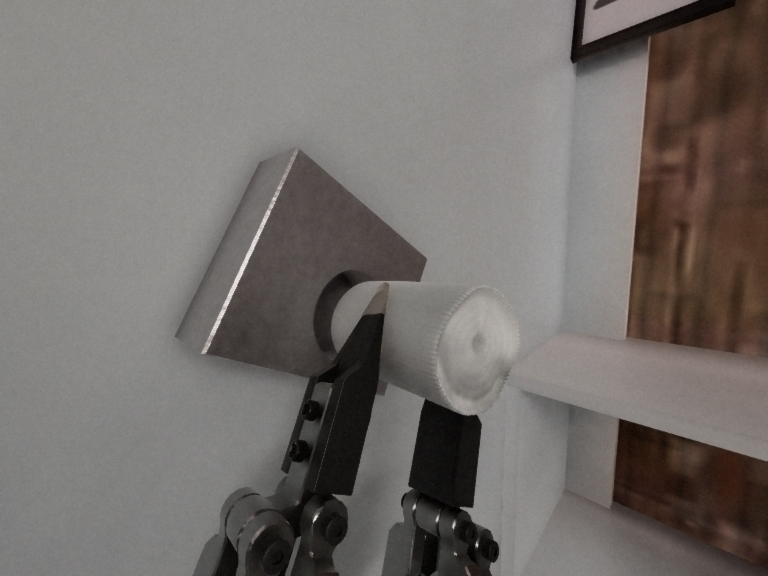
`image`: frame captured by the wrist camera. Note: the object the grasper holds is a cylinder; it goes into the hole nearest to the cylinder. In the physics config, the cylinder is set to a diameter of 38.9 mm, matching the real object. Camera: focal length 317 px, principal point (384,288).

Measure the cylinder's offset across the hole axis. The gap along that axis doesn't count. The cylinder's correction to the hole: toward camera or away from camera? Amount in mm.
Toward camera, 5.8 mm.
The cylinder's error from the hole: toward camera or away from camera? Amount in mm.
Away from camera, 5.8 mm.
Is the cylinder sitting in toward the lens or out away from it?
out
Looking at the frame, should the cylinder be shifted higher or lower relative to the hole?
Higher
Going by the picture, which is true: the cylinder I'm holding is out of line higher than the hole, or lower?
lower
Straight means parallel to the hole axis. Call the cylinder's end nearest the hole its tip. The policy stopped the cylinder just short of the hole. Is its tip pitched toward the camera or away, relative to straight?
Its tip is pitched away from the camera.
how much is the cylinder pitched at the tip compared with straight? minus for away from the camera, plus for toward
-13°
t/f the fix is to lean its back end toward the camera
false
